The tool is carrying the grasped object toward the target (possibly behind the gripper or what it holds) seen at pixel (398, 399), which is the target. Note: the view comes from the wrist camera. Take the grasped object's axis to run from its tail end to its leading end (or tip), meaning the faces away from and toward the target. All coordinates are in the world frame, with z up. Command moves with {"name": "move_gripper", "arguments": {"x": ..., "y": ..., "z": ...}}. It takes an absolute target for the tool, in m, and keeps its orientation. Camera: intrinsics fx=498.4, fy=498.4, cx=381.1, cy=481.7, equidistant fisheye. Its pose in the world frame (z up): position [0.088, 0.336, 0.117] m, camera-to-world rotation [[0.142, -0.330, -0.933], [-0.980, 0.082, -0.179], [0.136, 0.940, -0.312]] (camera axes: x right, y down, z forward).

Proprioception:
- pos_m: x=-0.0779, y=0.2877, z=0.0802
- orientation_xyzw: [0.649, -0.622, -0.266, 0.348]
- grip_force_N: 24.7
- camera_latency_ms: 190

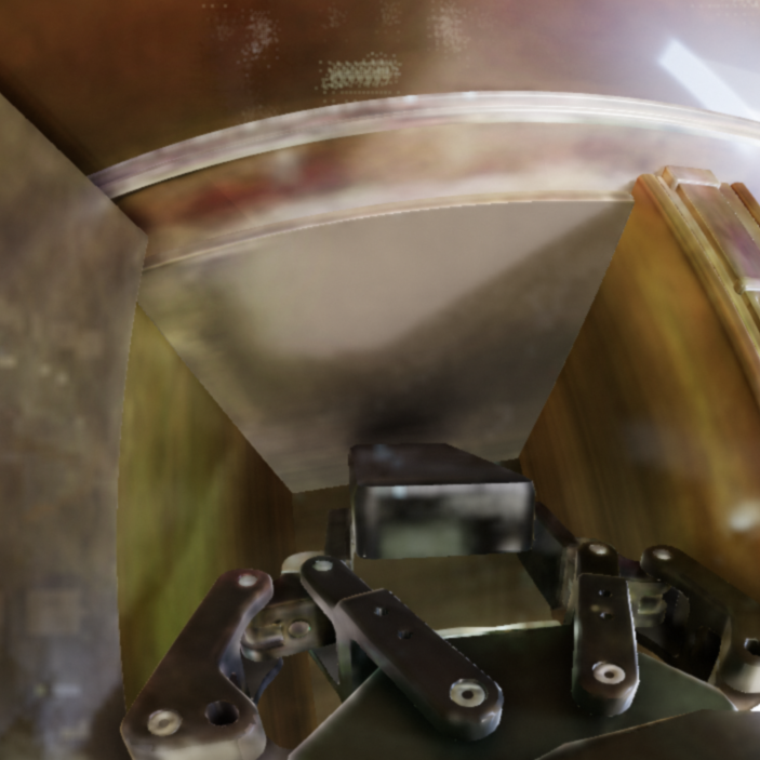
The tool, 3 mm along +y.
{"name": "move_gripper", "arguments": {"x": -0.0779, "y": 0.2907, "z": 0.0802}}
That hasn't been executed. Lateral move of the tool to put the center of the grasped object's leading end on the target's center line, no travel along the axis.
{"name": "move_gripper", "arguments": {"x": -0.0922, "y": 0.2882, "z": 0.0802}}
